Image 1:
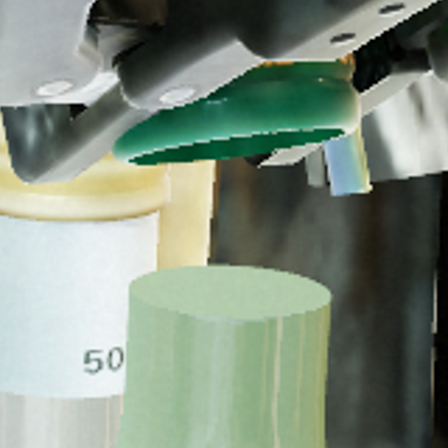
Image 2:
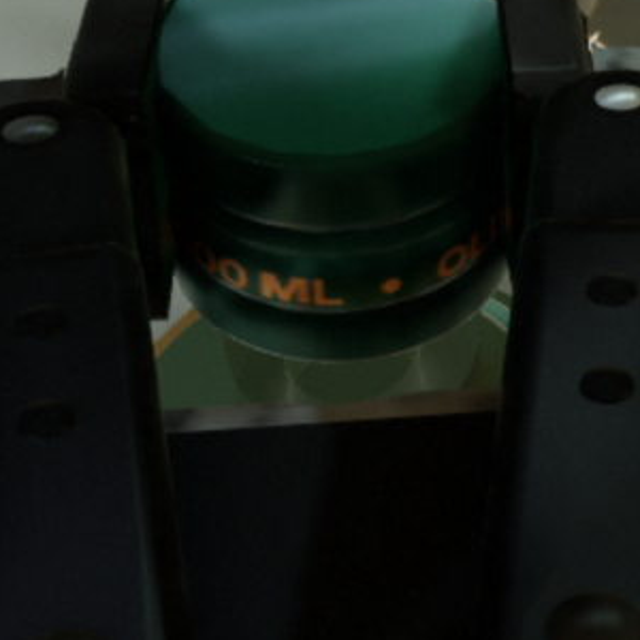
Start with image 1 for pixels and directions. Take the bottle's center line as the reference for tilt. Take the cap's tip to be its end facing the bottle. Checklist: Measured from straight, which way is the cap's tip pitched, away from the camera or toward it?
The tip is pitched 18.2° toward the camera.
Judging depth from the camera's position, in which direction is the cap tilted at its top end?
Away from the camera's position
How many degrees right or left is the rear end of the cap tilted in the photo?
10.2° left.
